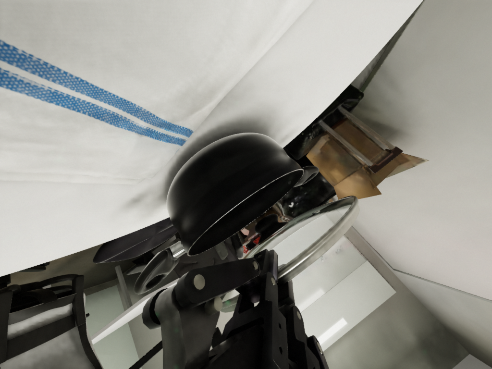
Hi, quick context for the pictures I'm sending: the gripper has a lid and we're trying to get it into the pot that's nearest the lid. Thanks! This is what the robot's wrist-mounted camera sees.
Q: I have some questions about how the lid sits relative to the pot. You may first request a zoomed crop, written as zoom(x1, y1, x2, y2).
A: zoom(160, 70, 450, 360)
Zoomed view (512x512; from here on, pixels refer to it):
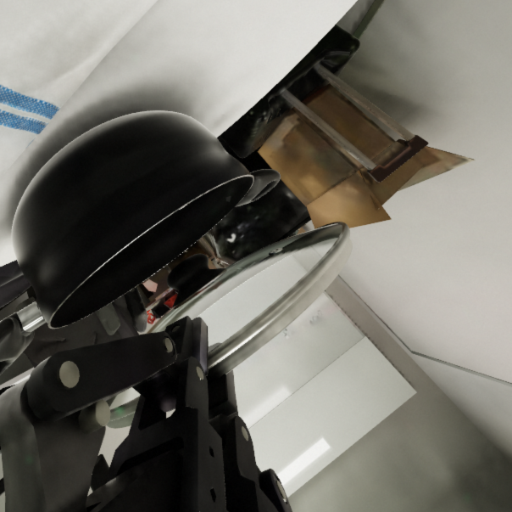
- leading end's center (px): (181, 262)
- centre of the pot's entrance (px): (160, 254)
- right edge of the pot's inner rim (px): (249, 188)
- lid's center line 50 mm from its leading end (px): (215, 309)
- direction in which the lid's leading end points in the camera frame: [-0.56, -0.77, 0.31]
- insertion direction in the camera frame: [-0.57, -0.76, 0.32]
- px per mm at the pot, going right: 1.0
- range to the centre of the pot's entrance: 28.3 cm
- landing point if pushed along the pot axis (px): (168, 244)
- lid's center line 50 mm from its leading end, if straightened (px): (215, 308)
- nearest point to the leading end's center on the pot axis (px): (172, 271)

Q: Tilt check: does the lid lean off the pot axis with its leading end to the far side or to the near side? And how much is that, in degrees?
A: near side, 1°

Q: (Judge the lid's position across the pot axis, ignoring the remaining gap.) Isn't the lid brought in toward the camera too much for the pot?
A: Yes

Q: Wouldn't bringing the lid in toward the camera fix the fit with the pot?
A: No
